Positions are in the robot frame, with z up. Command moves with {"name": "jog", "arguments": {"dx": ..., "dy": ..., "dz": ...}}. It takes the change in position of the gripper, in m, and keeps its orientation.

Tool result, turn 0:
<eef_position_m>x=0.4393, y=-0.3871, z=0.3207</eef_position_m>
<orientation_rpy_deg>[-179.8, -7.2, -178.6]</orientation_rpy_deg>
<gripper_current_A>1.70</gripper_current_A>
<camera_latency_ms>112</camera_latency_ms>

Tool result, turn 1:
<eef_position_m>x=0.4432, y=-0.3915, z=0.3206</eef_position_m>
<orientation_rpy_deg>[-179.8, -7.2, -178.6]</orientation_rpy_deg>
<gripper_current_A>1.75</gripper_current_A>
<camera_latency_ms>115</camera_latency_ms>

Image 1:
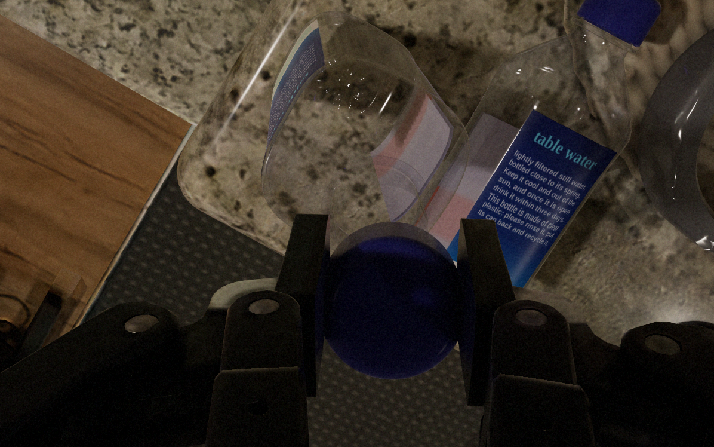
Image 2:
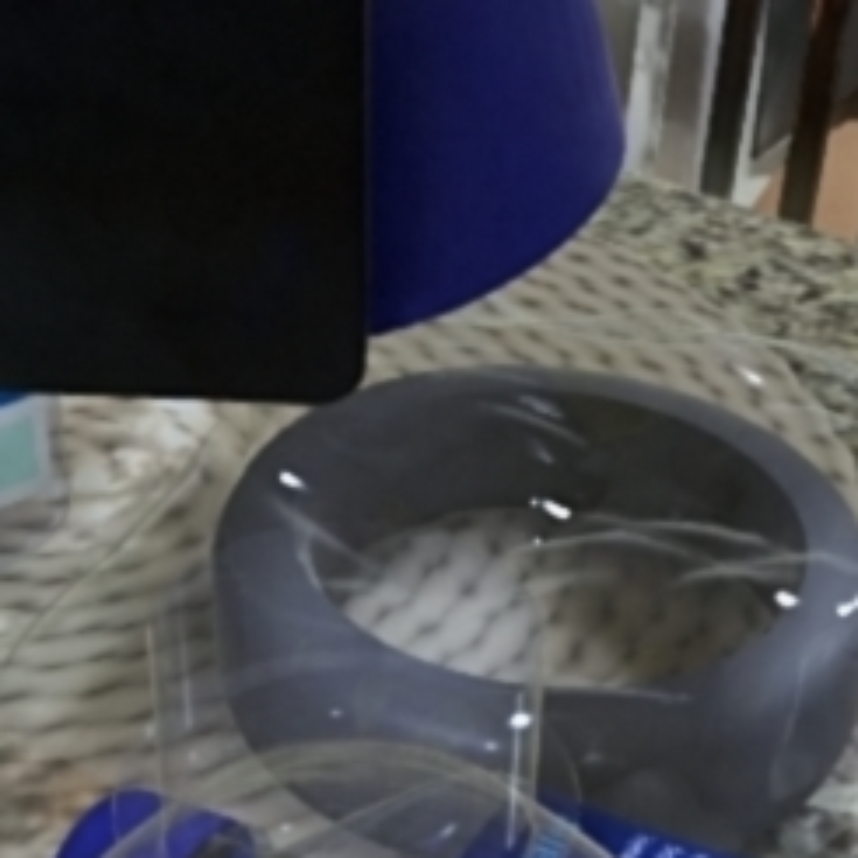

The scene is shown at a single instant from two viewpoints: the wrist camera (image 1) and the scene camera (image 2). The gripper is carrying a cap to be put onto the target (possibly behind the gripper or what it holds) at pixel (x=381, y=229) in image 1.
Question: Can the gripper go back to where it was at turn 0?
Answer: {"name": "jog", "arguments": {"dx": -0.0039, "dy": 0.0044, "dz": 0.0001}}

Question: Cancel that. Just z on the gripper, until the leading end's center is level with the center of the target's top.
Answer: {"name": "jog", "arguments": {"dx": 0.0000, "dy": 0.0000, "dz": -0.0315}}

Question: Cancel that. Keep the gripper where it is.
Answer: {"name": "jog", "arguments": {"dx": 0.0000, "dy": 0.0000, "dz": 0.0000}}

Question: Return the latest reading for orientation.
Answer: [-179.8, -7.2, -178.6]
